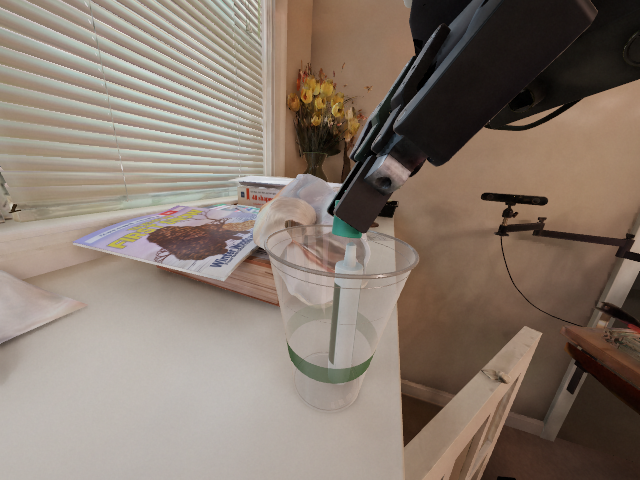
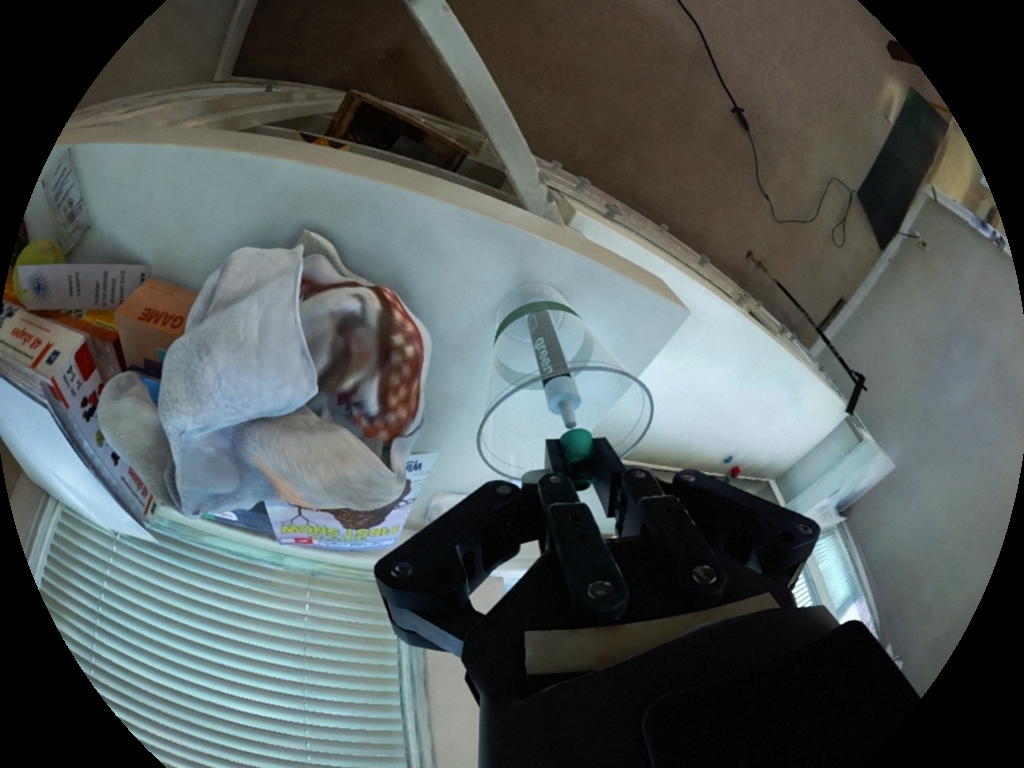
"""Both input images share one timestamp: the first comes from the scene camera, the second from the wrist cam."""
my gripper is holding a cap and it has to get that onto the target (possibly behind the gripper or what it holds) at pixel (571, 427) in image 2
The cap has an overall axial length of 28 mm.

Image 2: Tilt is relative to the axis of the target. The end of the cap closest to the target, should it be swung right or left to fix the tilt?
It should be swung left.
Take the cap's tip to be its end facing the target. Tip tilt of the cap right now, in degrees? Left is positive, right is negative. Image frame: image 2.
-7°
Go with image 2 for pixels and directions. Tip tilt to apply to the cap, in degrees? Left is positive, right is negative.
+7°
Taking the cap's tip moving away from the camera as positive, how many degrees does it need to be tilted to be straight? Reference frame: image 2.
-8°
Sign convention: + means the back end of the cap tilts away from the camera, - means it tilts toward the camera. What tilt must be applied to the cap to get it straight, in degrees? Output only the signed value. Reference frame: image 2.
+8
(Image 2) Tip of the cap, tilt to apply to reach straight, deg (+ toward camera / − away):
8°
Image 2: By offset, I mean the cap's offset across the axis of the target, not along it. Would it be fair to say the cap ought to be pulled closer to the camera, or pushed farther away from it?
pulled
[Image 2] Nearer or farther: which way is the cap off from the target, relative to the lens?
Farther
